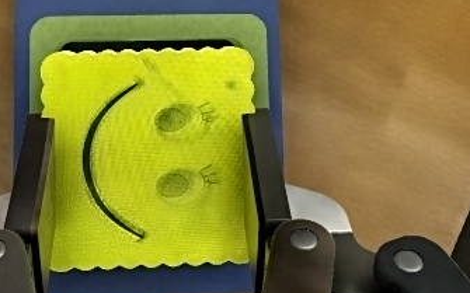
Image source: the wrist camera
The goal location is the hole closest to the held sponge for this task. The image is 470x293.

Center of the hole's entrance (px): (151, 135)
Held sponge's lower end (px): (150, 144)
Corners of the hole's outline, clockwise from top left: (53, 39), (244, 36), (249, 231), (53, 239)
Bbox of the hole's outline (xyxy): [53, 36, 249, 239]
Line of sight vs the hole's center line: 4.6 degrees
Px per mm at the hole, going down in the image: 3.8
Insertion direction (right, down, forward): [-0.10, 0.13, 0.99]
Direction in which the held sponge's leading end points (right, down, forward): [-0.06, 0.07, 1.00]
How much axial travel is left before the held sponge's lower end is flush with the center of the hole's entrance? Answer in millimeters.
Can't tell exactly when looking along the axis: probably 0 to 10 mm. A side view would settle it.
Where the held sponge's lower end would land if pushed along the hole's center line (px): (149, 143)
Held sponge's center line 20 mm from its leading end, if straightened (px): (153, 151)
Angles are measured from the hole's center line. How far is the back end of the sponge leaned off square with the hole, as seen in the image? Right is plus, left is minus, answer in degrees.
-2.3°
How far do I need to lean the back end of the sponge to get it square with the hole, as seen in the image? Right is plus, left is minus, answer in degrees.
2.3°
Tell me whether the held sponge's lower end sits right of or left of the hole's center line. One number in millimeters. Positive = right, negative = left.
-0.4
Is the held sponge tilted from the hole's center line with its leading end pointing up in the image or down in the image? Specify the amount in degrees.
Up, 3.8 degrees
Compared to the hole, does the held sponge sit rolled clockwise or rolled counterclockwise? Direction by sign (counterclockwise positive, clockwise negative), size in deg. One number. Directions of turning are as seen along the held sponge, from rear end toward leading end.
+0.6
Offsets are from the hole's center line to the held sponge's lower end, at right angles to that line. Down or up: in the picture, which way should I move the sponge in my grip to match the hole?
up
